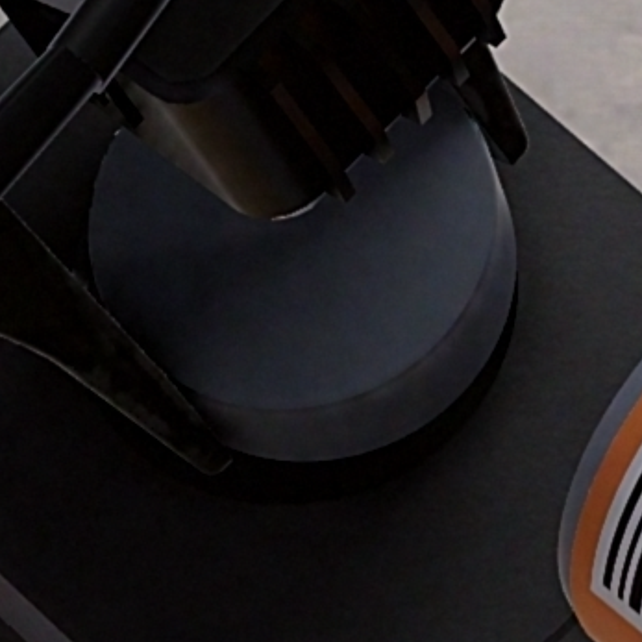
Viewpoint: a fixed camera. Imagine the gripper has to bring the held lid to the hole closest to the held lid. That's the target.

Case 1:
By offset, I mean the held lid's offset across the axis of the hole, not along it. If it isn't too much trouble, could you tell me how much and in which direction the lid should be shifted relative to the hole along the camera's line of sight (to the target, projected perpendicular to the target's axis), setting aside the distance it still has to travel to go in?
1.3 mm away from the camera
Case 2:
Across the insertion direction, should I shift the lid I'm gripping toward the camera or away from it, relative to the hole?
I should shift it away from the camera.
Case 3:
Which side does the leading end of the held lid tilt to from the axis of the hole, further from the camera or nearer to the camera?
further
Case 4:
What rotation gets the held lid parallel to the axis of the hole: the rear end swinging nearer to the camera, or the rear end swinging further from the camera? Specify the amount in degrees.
further, 2.1 degrees
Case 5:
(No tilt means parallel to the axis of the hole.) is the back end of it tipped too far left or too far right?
left
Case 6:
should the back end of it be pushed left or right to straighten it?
right
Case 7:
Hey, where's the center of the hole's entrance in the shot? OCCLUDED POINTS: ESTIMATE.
[292, 292]
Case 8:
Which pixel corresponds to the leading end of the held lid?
[314, 268]
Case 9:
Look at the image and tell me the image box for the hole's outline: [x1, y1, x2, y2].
[68, 88, 517, 502]
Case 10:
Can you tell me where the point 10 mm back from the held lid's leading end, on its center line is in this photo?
[301, 239]
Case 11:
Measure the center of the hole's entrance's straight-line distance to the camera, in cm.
66.2 cm
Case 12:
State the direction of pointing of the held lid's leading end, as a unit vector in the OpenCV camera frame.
[0.13, 0.33, 0.94]
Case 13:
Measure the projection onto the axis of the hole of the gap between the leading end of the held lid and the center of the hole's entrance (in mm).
8.2 mm
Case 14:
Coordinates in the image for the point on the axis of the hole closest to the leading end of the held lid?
[285, 265]
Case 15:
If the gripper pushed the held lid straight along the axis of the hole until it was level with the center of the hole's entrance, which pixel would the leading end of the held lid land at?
[321, 295]
